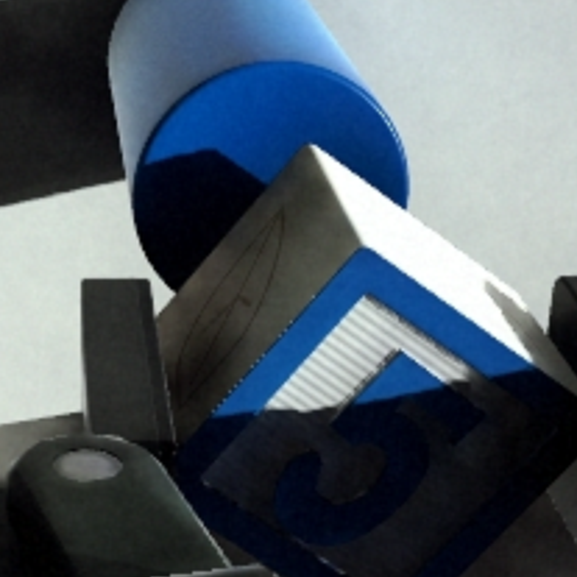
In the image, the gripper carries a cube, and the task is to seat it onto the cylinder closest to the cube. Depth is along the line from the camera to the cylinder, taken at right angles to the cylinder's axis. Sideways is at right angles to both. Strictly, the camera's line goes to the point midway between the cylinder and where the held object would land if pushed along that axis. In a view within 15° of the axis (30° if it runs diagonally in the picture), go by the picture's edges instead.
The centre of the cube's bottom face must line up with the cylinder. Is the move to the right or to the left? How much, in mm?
Left, 0.4 mm

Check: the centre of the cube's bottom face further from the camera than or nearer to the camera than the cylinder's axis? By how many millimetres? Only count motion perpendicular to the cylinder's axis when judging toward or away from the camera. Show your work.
Leading end at (321, 324), cylinder at (270, 198)
Gap along the axis ≈ 5.3 mm
Pushed straight on, it lands at (314, 304)
Its miss has a component of 114.5 px further from the camera
Scale that way ≈ 8.61 px/mm
Offset = 114.5 / 8.61 = 13.3 mm
So: Further, 13.3 mm
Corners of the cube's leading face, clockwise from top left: (309, 136), (520, 295), (332, 496), (125, 352)
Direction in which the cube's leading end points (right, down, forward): [0.00, -0.39, 0.92]
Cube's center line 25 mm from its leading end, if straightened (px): (361, 431)
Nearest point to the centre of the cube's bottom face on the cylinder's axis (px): (277, 215)
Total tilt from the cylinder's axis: 1°
